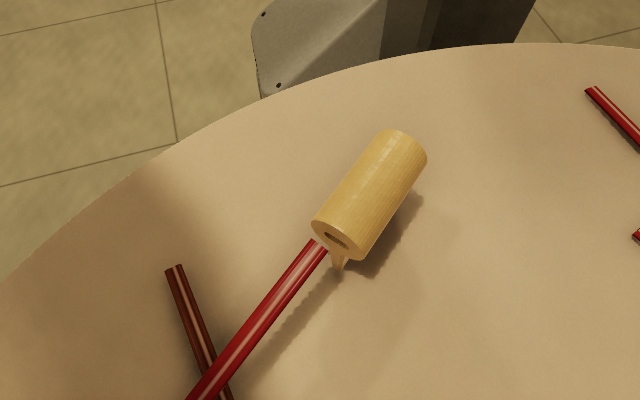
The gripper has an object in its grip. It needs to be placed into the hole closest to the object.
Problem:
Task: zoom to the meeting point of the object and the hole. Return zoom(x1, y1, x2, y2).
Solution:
zoom(260, 180, 400, 320)
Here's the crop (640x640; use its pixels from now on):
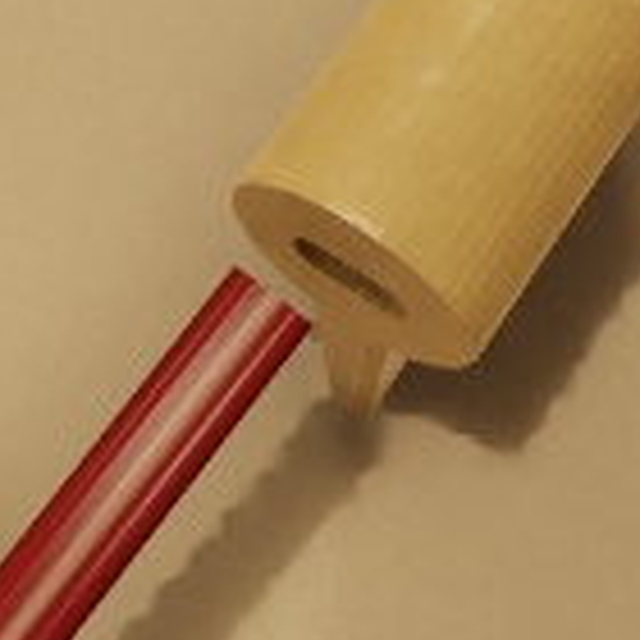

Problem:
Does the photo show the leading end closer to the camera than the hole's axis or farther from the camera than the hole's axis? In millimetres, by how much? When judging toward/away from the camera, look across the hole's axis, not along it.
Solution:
closer, 2 mm

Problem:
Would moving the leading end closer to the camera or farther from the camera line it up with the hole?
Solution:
farther

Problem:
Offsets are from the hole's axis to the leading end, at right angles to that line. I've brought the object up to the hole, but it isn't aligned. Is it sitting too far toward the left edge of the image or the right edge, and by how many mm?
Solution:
The left edge, 3 mm

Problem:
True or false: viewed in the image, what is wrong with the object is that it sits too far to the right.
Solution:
False

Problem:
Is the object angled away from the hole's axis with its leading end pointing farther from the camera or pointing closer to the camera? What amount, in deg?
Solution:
closer, 10°

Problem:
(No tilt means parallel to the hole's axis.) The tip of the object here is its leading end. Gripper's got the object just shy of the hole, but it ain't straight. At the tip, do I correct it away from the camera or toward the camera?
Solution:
Away

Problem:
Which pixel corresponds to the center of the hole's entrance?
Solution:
(350, 278)

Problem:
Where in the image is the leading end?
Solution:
(273, 295)

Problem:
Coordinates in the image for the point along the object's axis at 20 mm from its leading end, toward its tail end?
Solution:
(62, 567)

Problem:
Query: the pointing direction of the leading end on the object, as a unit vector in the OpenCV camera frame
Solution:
[0.61, -0.77, 0.18]

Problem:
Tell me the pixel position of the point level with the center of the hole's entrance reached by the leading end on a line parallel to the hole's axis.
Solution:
(314, 239)

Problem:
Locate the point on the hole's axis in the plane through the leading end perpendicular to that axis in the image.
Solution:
(310, 333)
